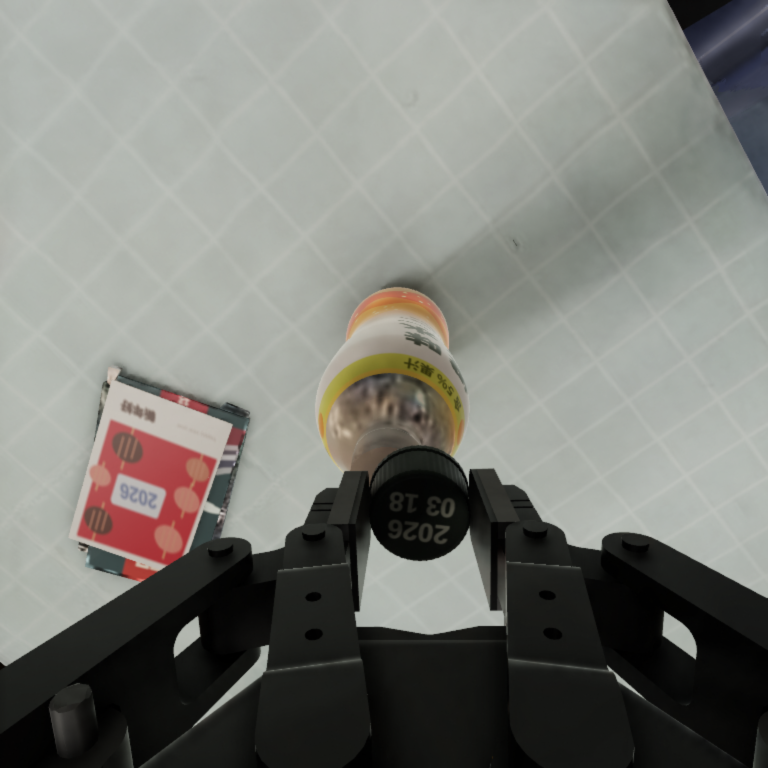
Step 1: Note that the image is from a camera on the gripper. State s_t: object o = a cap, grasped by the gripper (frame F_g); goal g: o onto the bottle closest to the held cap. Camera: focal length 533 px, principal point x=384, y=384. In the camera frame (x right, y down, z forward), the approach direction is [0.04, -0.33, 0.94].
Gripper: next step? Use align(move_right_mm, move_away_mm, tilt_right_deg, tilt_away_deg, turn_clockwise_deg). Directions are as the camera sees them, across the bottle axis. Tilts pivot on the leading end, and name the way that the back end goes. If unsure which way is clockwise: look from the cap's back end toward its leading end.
align(-10.2, 3.1, 0, 3, 0)
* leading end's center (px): x=418, y=490
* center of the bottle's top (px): x=386, y=480
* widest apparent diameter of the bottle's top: 75 px
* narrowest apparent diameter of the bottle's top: 66 px
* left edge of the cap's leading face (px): x=369, y=489
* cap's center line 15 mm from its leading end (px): x=420, y=515
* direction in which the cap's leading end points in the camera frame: [0.04, -0.27, 0.96]
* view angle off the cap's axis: 27°
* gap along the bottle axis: 11.0 mm
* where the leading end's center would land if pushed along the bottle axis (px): x=418, y=473
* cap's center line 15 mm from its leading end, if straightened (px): x=420, y=518
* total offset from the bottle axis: 10.7 mm
